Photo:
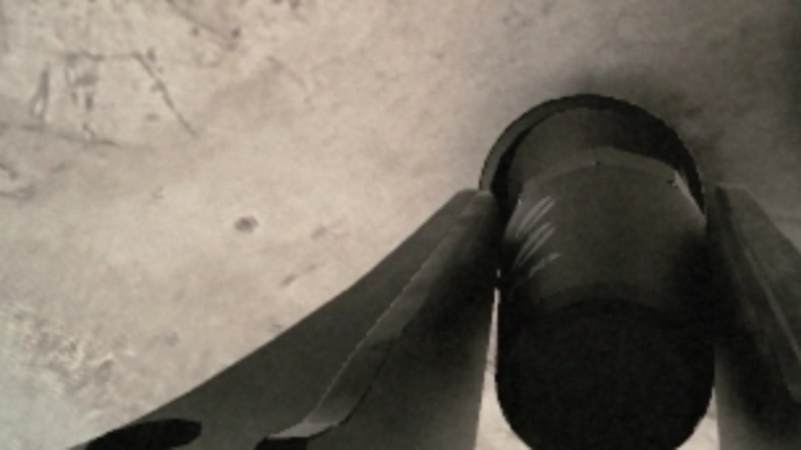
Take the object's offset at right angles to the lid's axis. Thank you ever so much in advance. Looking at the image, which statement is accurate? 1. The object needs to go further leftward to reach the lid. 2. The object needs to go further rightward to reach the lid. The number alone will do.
1
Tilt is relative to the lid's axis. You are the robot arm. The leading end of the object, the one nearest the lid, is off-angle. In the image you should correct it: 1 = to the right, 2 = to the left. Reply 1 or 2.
1
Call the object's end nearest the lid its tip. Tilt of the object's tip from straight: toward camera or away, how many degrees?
Toward, 3°
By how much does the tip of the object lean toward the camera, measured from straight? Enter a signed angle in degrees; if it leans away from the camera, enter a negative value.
3°
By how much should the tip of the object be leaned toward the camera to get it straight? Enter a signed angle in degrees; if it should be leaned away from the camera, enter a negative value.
-3°
